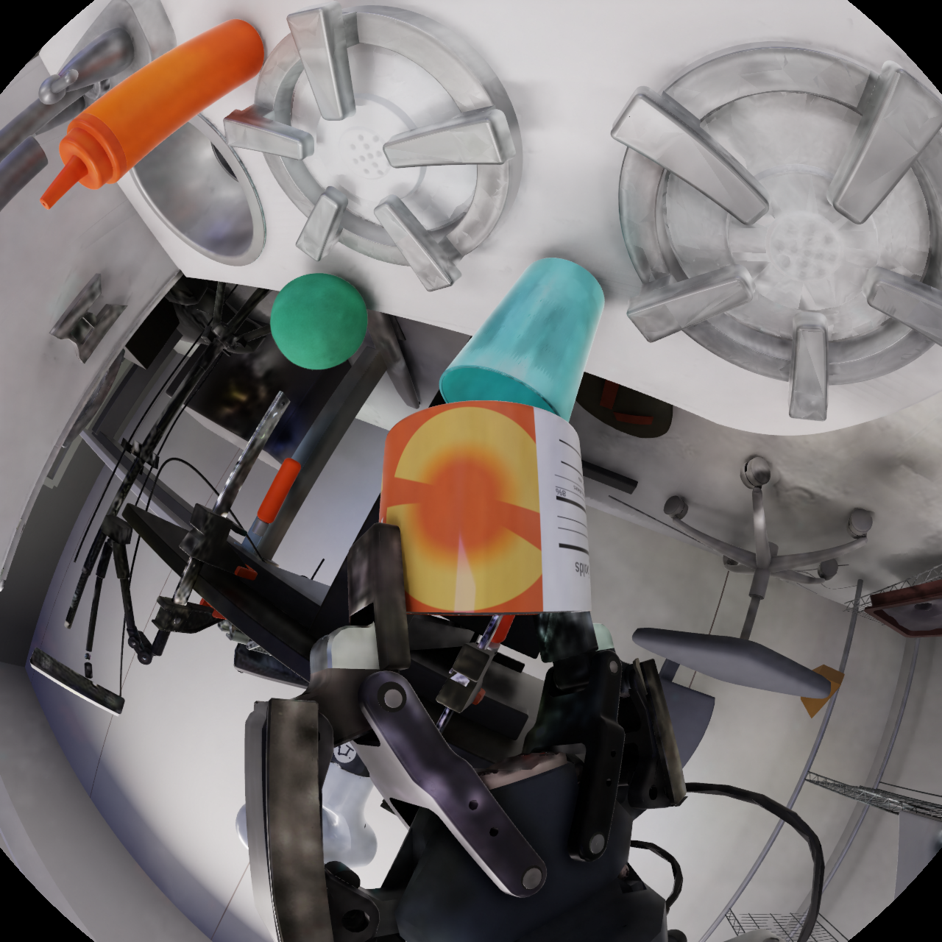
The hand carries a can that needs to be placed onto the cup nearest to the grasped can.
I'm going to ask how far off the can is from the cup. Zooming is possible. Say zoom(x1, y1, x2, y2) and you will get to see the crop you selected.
zoom(290, 310, 680, 700)
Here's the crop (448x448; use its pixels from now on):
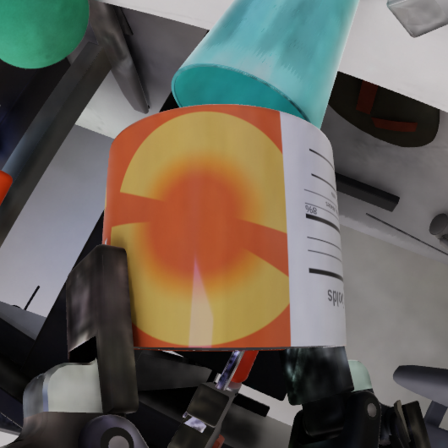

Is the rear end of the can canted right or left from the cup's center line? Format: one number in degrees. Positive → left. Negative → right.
-25

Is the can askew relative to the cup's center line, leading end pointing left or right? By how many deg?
25 degrees left

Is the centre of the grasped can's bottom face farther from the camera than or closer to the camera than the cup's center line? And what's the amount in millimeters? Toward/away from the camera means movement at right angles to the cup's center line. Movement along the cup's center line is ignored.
1 mm closer

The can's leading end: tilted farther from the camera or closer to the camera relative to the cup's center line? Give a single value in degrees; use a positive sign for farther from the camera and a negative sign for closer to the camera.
5

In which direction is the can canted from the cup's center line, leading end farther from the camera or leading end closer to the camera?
Farther
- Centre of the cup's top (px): [240, 117]
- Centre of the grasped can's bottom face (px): [220, 157]
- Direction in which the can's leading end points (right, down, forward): [0.00, -0.94, 0.35]
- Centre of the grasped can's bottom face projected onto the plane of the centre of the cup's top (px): [241, 117]
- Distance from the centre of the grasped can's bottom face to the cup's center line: 1 mm
